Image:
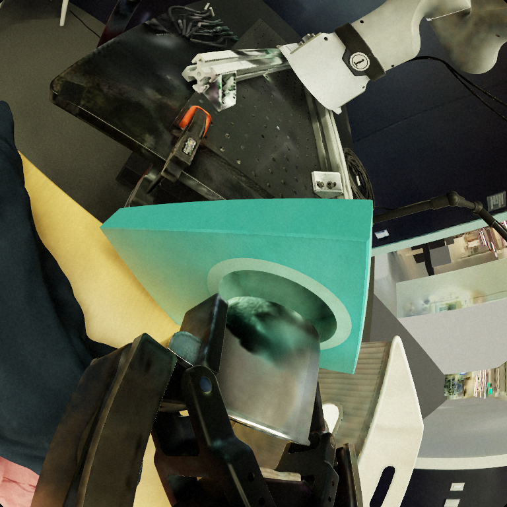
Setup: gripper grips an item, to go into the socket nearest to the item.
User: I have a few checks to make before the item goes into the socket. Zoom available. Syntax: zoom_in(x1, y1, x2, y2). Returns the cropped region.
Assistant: zoom_in(150, 220, 410, 480)
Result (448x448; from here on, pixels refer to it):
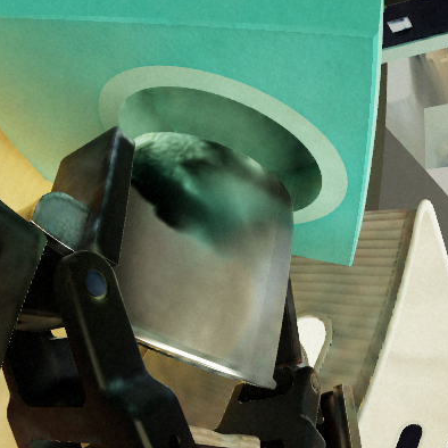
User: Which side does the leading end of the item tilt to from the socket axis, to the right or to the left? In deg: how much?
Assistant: left, 1.5 degrees
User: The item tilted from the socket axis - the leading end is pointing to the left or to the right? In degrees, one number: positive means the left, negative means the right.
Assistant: 1.5
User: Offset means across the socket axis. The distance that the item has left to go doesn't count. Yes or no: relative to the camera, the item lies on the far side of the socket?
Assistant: Yes
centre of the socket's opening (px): (215, 161)
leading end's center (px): (208, 182)
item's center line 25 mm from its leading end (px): (178, 250)
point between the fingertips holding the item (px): (193, 204)
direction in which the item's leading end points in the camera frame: [0.38, -0.69, 0.61]
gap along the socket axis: 2.9 mm
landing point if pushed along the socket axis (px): (211, 174)
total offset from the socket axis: 9.7 mm
